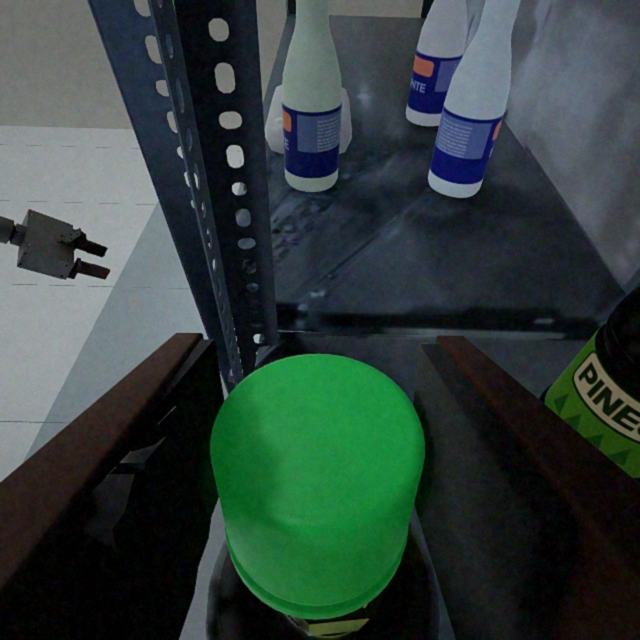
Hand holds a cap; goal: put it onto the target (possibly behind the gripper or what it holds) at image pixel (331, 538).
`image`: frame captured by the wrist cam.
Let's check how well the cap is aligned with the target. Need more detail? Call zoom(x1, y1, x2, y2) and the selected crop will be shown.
zoom(160, 280, 520, 640)
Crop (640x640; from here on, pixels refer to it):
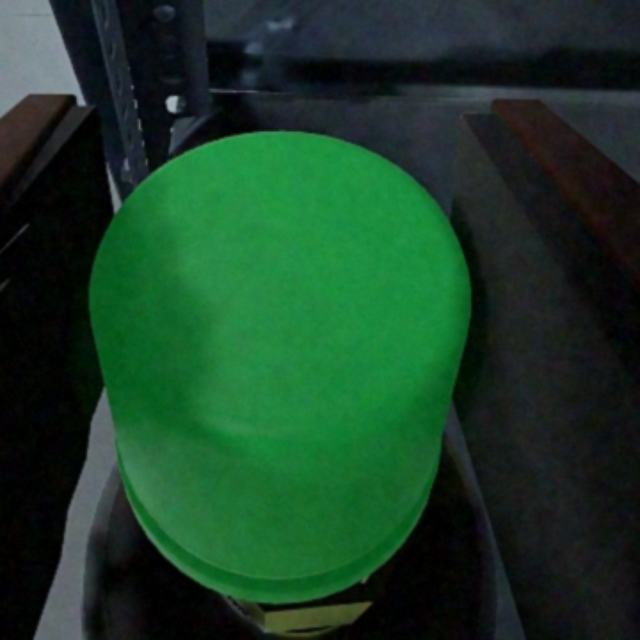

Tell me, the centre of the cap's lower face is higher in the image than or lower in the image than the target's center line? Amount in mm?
higher, 2.7 mm

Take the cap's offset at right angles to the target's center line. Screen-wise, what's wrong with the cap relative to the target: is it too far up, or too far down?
It's too far up on the screen.

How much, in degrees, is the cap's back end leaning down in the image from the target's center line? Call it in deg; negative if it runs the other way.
-9.9

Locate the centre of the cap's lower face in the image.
(278, 416)

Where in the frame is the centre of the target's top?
(305, 459)

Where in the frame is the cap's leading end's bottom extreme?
(277, 605)

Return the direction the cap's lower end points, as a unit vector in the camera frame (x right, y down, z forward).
[-0.01, 0.79, 0.62]

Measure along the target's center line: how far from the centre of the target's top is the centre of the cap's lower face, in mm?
Hard to tell when looking along the axis: probably 0 to 11 mm. A look from the side would settle it.

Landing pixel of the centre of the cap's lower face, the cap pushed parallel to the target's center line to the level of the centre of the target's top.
(277, 429)
